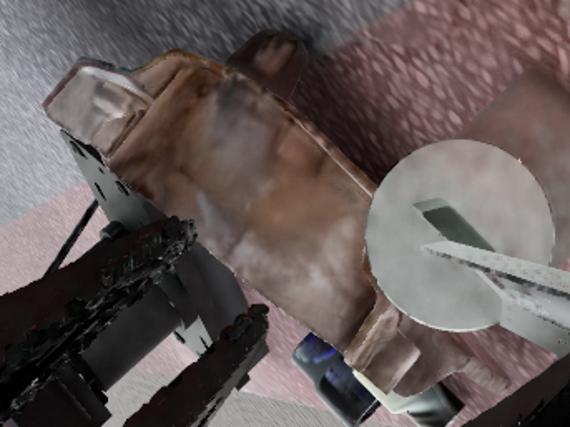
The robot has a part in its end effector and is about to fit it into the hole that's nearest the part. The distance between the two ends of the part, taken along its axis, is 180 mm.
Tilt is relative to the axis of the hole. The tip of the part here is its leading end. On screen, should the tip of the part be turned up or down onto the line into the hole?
down

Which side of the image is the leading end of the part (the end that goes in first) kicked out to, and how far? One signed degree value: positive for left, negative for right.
13°

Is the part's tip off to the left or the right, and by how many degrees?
The left, 13°

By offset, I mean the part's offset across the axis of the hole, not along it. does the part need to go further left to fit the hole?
yes

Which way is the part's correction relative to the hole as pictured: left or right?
Left

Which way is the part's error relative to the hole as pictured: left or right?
Right

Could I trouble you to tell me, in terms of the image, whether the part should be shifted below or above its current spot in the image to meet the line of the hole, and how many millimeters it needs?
Above, 9.2 mm

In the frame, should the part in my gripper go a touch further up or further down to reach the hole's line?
up
